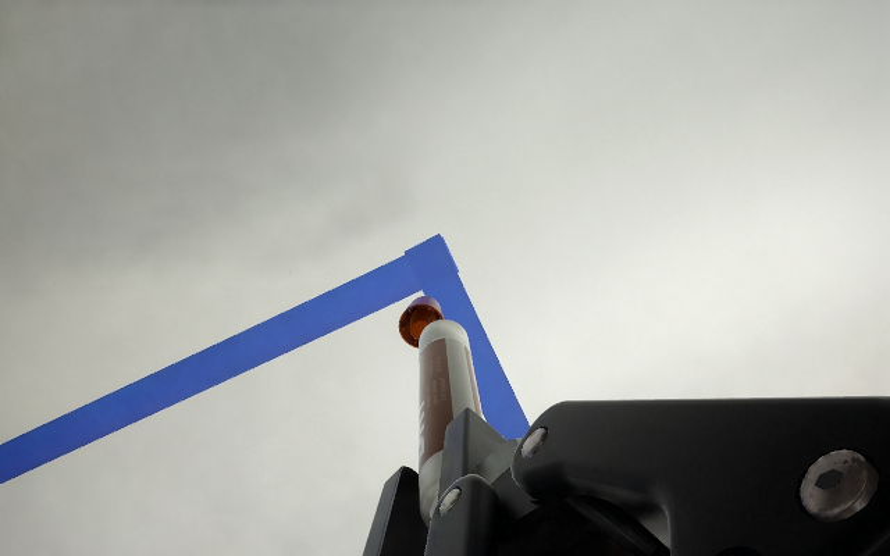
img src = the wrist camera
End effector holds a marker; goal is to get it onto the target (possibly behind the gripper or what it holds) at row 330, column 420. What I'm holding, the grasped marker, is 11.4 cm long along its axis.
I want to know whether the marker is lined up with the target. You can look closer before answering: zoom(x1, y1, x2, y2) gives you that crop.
zoom(380, 260, 520, 400)
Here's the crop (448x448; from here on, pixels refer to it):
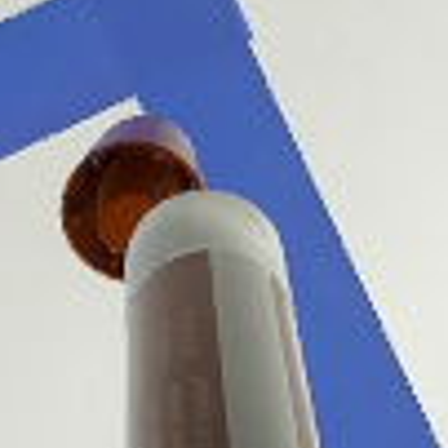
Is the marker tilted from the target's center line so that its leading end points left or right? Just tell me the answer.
Left
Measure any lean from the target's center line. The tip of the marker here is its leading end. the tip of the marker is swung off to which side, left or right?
left
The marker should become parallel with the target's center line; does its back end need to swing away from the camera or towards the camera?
Towards
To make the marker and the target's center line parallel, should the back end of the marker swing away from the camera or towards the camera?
Towards
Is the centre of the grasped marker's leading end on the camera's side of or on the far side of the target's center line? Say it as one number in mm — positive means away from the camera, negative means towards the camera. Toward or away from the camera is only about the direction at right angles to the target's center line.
-4.9
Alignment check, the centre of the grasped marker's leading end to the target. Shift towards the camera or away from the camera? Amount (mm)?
4.9 mm away
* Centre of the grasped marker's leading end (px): (204, 262)
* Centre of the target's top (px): (131, 225)
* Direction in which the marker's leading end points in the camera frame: [-0.04, -0.29, 0.96]
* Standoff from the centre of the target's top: 24.9 mm
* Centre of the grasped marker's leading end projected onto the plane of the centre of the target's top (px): (210, 199)
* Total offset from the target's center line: 10.5 mm
